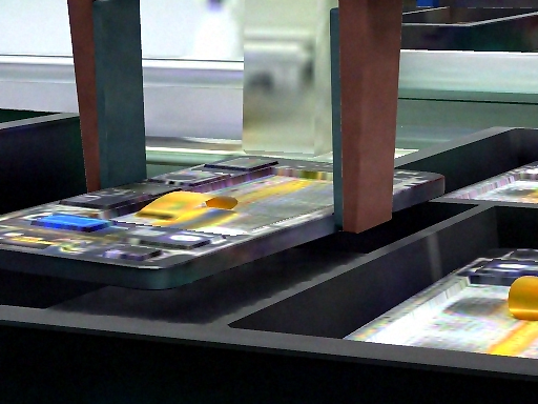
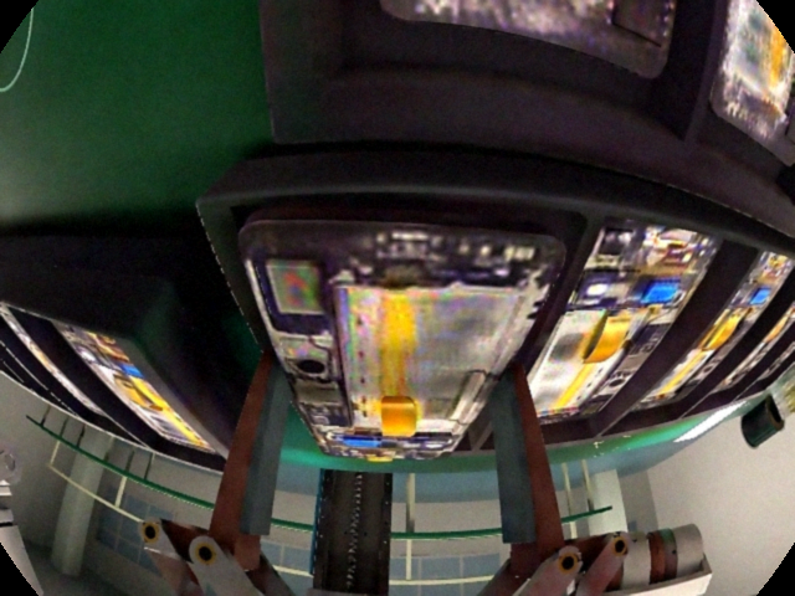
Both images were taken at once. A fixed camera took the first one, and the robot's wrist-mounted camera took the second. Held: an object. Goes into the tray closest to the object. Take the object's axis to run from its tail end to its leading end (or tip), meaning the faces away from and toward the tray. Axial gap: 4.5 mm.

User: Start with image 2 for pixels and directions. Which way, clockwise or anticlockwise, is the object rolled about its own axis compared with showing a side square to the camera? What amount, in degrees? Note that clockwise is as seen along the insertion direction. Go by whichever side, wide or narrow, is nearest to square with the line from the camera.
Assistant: 2° clockwise
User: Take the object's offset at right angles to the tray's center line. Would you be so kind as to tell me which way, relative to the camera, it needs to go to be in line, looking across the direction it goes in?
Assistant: Away from the camera
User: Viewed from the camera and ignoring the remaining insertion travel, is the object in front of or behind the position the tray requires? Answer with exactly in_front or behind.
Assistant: in_front
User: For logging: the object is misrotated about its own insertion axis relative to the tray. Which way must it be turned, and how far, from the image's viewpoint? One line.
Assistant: counterclockwise 3 degrees
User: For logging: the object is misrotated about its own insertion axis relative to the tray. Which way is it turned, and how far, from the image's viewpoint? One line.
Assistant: clockwise 3 degrees
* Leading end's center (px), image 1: [208, 222]
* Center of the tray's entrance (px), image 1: [214, 244]
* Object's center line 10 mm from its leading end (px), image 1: [208, 187]
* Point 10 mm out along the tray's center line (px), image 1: [213, 208]
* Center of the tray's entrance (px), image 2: [405, 390]
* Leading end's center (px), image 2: [391, 391]
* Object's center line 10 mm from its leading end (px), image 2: [391, 414]
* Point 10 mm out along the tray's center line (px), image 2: [405, 412]
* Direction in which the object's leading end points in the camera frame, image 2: [0.00, -0.71, 0.70]
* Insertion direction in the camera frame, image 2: [0.03, -0.71, 0.70]
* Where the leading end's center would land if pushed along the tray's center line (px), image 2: [391, 381]
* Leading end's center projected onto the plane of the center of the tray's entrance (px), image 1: [209, 238]
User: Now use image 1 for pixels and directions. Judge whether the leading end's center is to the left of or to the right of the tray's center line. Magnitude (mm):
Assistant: 1 mm left
